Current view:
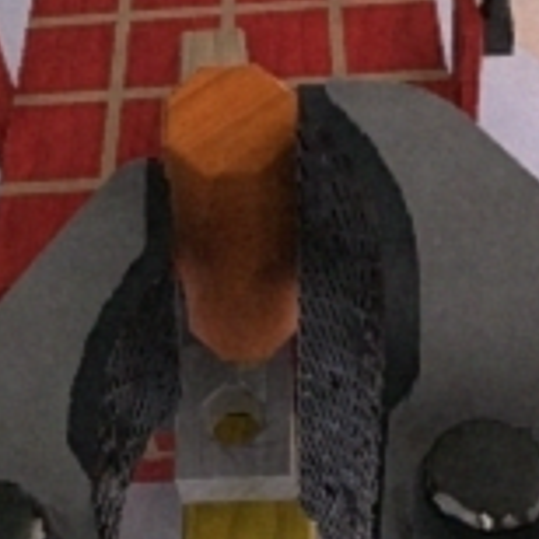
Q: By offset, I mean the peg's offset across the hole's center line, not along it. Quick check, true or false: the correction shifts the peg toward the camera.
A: True
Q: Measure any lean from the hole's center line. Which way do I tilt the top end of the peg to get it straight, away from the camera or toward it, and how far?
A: Away from the camera, 8 degrees
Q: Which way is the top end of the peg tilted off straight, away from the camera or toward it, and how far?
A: Toward the camera, 8 degrees
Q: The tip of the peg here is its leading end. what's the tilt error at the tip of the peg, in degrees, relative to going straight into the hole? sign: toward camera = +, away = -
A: -8°
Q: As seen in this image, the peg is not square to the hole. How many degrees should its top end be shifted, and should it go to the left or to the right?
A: 2 degrees, to the left
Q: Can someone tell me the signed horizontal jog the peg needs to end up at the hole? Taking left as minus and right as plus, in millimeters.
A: -3.4 mm
